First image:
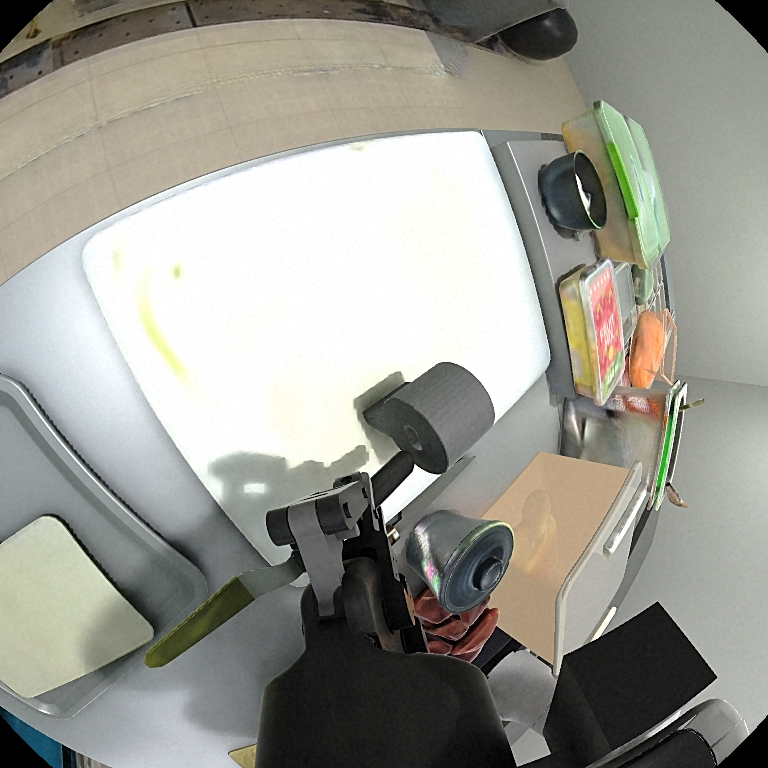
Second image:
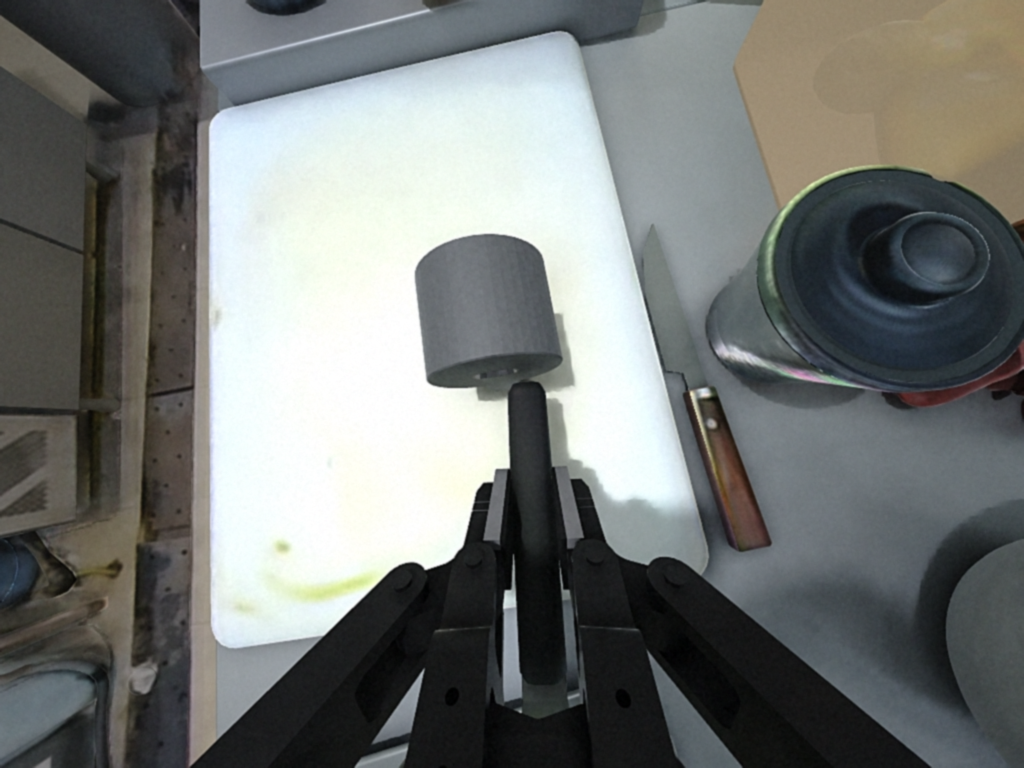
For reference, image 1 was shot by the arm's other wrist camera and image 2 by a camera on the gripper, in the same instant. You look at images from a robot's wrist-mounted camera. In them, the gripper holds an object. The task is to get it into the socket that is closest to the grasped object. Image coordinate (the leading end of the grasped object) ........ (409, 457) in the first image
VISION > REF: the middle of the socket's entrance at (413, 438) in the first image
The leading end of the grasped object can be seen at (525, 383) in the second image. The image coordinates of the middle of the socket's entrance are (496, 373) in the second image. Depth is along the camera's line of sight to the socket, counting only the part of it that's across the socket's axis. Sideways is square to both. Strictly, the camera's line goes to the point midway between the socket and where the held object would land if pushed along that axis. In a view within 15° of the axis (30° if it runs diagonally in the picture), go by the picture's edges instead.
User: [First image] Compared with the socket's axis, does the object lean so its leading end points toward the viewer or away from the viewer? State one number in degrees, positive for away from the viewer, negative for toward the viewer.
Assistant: 15

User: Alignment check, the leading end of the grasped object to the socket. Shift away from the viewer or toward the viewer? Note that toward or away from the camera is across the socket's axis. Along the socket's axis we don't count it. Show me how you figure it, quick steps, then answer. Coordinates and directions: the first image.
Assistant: The first image: leading end at (409, 457), socket at (413, 438)
The second image: leading end at (525, 383), socket at (496, 373)
Let g be the gap along the axis, d the offset away from the first image's camera, and s the offset downward in the first image
s ≈ 8.4 mm
In the first image it looks 9.8 mm out along the axis: 0.91 g + 0.42 d - 0.01 s = 9.8
In the second image it looks 12.7 mm across the axis (right is positive): 0.67 d + 0.74 s = 12.7
Solving: g = 6.4 mm, d = 9.7 mm
Answer: toward
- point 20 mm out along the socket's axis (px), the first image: (390, 456)
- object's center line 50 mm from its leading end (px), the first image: (361, 504)
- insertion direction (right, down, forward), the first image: [0.74, -0.50, 0.44]
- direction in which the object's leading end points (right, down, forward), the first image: [0.60, -0.43, 0.67]
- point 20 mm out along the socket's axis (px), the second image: (502, 417)
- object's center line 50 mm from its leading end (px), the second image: (533, 501)
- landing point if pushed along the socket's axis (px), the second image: (523, 370)
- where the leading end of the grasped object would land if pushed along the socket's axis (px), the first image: (416, 451)

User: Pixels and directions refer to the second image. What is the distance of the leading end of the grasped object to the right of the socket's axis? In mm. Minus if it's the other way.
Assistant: 12.6

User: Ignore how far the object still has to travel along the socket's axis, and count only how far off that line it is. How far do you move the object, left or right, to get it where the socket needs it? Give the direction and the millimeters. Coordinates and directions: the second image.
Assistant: 12.6 mm left
